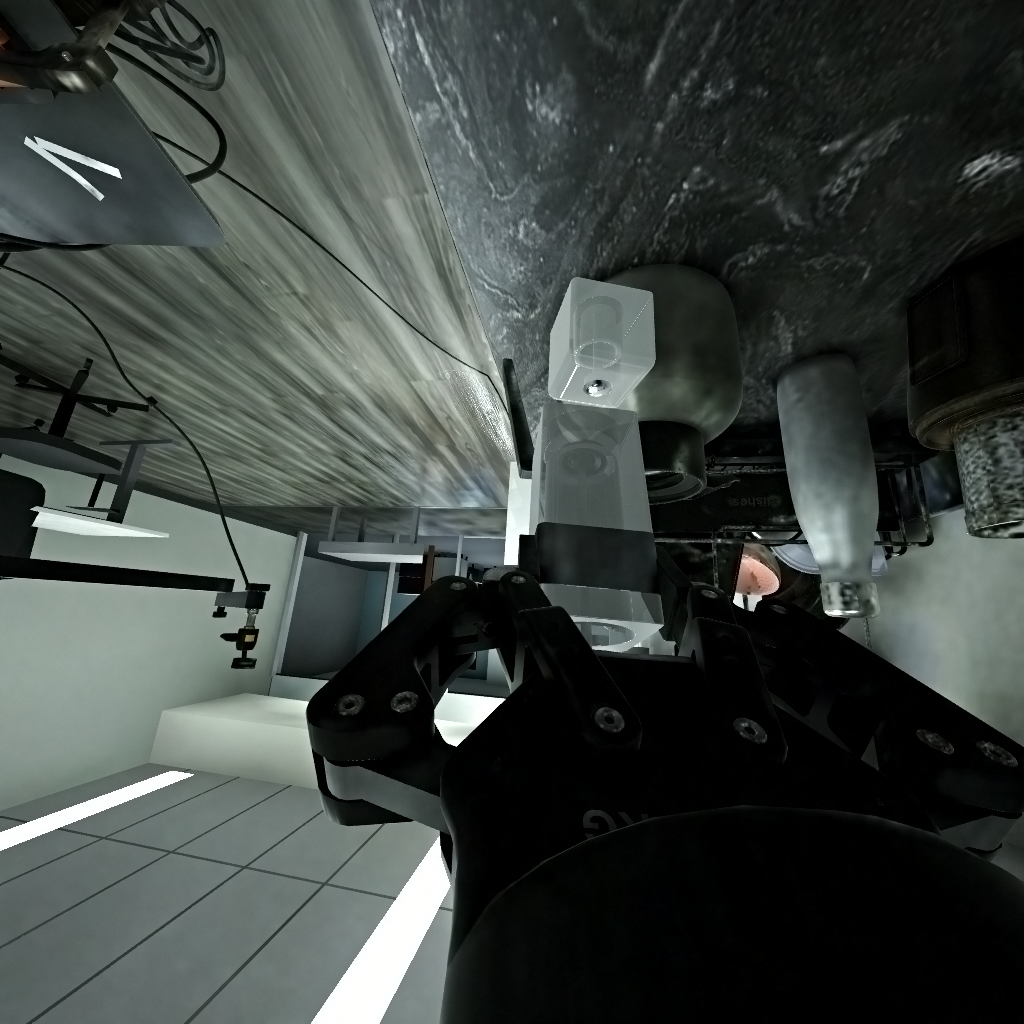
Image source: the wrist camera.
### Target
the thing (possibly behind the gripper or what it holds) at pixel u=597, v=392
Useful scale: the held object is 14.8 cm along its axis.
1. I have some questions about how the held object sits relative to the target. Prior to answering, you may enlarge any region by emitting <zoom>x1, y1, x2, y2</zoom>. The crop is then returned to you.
<zoom>500, 380, 650, 530</zoom>
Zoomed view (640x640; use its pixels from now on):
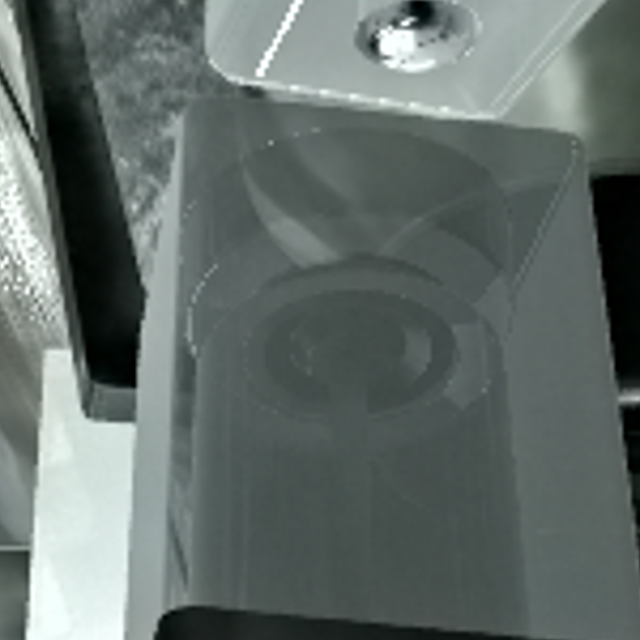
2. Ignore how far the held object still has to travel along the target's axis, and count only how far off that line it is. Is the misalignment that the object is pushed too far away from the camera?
No
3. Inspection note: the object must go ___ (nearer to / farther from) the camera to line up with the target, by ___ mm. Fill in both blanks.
Farther from, 2.3 mm
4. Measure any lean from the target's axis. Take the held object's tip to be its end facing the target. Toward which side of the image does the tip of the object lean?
Left
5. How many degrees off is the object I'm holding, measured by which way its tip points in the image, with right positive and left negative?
-2°
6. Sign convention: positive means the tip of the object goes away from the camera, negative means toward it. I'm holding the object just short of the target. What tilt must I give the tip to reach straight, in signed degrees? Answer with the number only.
-16
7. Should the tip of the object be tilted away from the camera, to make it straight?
No
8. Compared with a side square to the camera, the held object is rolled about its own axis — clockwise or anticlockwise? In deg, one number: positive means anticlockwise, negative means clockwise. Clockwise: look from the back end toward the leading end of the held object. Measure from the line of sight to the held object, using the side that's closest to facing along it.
-14
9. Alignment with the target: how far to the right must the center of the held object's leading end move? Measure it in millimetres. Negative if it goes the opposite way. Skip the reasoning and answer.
+9.0
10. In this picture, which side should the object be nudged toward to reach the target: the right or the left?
It should be nudged toward the right.
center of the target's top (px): [417, 55]
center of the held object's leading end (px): [344, 246]
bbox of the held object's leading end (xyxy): [137, 86, 592, 378]
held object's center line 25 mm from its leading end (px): [348, 405]
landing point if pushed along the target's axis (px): [347, 49]
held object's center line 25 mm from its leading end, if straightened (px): [341, 433]
